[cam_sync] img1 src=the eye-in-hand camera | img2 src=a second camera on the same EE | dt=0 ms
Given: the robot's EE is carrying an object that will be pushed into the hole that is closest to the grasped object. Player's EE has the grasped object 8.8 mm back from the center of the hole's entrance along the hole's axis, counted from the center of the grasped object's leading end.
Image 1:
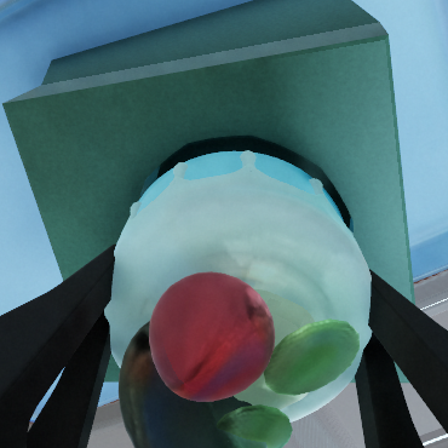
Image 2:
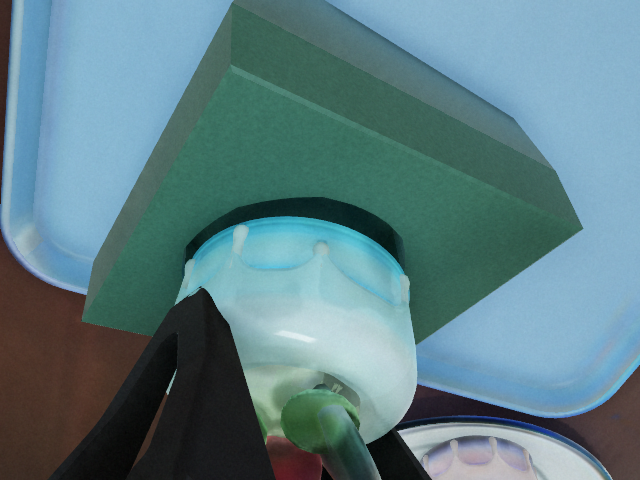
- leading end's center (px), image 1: [235, 255]
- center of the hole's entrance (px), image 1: [239, 239]
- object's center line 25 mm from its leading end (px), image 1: [236, 307]
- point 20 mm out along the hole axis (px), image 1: [228, 275]
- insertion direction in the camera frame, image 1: [0.23, -0.36, 0.91]
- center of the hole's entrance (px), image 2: [295, 273]
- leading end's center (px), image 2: [297, 296]
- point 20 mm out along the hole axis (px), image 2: [299, 330]
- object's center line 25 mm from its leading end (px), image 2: [289, 369]
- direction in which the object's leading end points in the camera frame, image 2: [0.06, -0.71, 0.70]
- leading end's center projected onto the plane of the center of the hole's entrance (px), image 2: [296, 272]
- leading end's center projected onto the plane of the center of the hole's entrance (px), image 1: [239, 240]
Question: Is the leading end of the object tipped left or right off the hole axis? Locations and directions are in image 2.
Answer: right
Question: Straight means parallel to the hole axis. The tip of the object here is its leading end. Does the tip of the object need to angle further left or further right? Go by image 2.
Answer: Further left
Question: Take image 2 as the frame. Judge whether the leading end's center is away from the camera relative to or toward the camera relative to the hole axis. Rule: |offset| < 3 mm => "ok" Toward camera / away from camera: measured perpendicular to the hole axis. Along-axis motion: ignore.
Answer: ok
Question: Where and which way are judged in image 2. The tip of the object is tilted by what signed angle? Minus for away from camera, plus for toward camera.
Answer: -6°
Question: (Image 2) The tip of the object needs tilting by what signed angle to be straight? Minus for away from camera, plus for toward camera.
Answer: +6°
